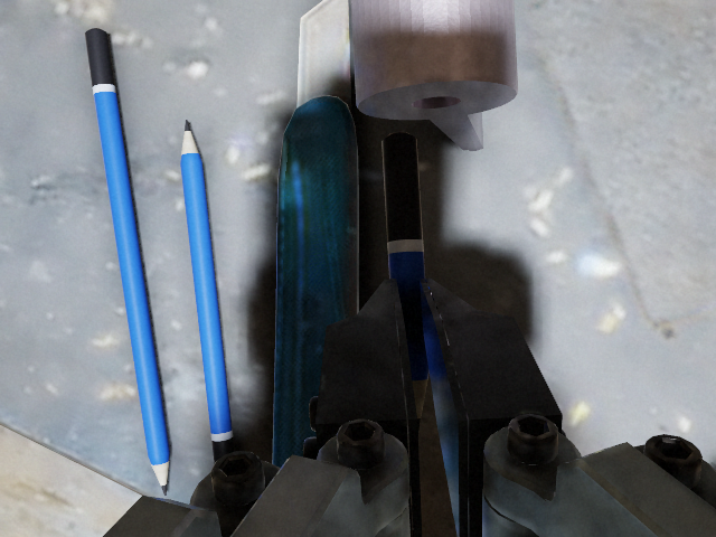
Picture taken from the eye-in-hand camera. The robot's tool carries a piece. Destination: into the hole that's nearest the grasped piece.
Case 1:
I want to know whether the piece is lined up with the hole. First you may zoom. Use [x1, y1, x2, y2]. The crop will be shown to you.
[250, 80, 480, 310]
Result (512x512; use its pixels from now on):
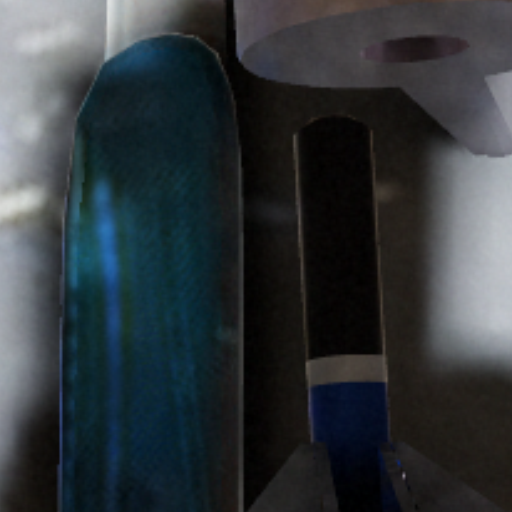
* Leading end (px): (331, 118)
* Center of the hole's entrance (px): (414, 49)
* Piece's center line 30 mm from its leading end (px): (349, 427)
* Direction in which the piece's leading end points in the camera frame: [-0.05, -1.00, 0.08]
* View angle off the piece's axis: 73.6°
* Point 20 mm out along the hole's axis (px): (424, 249)
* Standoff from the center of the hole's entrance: 7.4 mm
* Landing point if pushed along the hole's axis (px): (327, 41)
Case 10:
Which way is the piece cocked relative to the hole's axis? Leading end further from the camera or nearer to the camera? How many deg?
Further, 5.8°
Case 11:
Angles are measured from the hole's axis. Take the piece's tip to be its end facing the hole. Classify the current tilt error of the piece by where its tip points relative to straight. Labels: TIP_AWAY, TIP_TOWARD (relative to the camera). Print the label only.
TIP_AWAY
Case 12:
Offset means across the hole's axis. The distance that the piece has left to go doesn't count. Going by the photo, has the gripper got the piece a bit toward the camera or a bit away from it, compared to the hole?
A bit toward the camera, 6.5 mm.
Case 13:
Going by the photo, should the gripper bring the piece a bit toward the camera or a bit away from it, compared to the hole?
A bit away from the camera, 6.5 mm.
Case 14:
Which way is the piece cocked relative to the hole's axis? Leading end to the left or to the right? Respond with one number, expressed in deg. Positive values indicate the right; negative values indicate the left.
-0.5
